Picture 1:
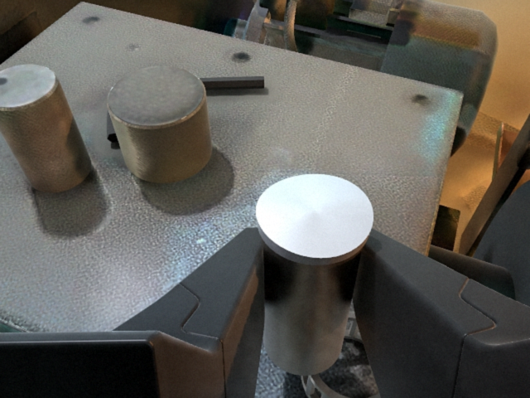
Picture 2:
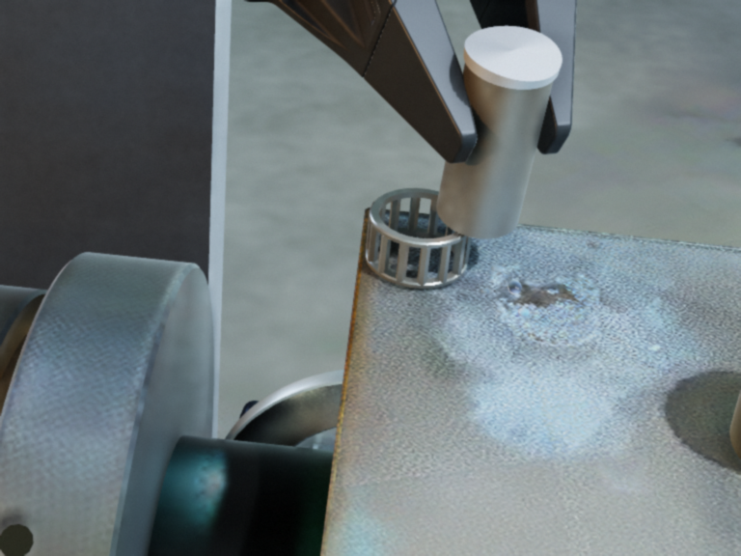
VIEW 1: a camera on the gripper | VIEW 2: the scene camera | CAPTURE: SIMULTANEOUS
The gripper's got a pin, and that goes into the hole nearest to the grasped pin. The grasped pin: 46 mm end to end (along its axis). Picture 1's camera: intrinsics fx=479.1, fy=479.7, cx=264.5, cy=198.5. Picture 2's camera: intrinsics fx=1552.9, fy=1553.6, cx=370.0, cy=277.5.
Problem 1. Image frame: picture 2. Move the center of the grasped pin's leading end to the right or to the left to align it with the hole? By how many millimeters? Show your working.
Bottom at (477, 214), hole at (421, 214)
Gap along the axis ≈ 1.1 mm
Pushed straight in, it lands at (476, 218)
Its miss has a component of 54.8 px to the right
Scale that way ≈ 4.22 px/mm
Offset = 54.8 / 4.22 = 13.0 mm
Final answer: 13.0 mm left
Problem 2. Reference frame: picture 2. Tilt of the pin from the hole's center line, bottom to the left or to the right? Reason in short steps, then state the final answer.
Bottom at (477, 214)
30 mm back along its center line: (500, 110)
If it were straight, that would be at (493, 102)
The difference has a component of 8.1 px to the right
At about 4.45 px/mm, that's 8.1 / 4.45 = 1.8 mm
Its upper end leans asin(1.8 / 30) = 3° that way, so its bottom points to the left
Final answer: left
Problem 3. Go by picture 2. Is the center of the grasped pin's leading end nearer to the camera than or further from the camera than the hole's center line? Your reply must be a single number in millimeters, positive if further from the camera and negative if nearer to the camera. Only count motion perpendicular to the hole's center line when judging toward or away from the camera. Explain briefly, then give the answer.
Picture 2: bottom at (477, 214), hole at (421, 214)
Picture 1: bottom at (302, 338), hole at (353, 355)
Let g be the gap along the axis, d the offset away from picture 2's camera, and s the offset to the right in picture 2
s ≈ 13.0 mm
In picture 2 it looks 1.7 mm out along the axis: 0.85 g + 0.53 d - 0.01 s = 1.7
In picture 1 it looks -1.5 mm out along the axis: 0.4 g - 0.92 d - 0.03 s = -1.5
Solving: g = 1.1 mm, d = 1.7 mm
Final answer: 1.7
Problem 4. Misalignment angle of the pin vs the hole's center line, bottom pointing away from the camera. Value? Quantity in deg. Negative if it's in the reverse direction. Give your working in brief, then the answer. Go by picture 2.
If it were straight, the pin would be seen about 58° from end-on
It's seen about 52° from end-on
Its upper end leans 58 - 52 = 6° nearer to the camera, so its bottom points further from the camera
Final answer: 6
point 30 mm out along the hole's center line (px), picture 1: (375, 298)
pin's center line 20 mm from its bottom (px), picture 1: (306, 292)
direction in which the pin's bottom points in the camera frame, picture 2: [-0.13, 0.75, 0.65]
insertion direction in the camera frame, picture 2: [-0.08, 0.82, 0.57]
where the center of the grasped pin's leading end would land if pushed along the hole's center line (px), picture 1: (302, 340)
